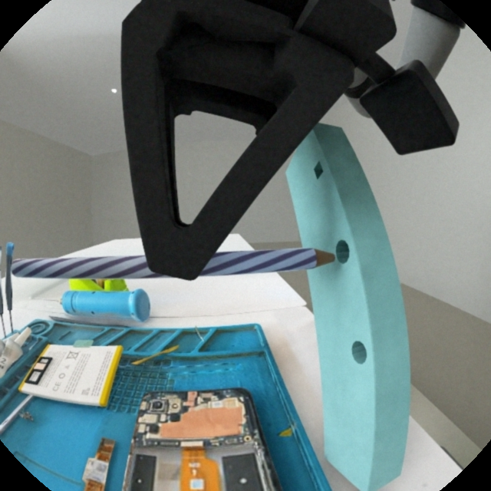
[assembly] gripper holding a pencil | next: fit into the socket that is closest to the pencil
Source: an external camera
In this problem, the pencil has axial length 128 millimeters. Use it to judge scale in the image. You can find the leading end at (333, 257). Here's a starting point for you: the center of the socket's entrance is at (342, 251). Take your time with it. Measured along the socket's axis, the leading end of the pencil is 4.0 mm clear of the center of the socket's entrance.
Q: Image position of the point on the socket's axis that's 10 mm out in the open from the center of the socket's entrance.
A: (319, 253)
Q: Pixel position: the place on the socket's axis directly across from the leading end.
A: (333, 252)
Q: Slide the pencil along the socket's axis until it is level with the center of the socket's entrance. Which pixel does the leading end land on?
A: (341, 256)
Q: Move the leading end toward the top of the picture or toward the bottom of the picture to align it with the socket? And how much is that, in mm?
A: Up, 1.8 mm
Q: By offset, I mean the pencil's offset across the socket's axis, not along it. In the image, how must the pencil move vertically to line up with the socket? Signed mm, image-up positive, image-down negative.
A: +1.8 mm
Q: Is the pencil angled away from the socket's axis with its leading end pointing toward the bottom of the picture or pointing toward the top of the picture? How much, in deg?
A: Down, 1°
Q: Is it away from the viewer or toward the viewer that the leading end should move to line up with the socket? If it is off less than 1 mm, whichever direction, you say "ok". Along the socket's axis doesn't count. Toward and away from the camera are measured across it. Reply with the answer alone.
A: ok
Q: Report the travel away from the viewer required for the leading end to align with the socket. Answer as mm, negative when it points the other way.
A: -0.5
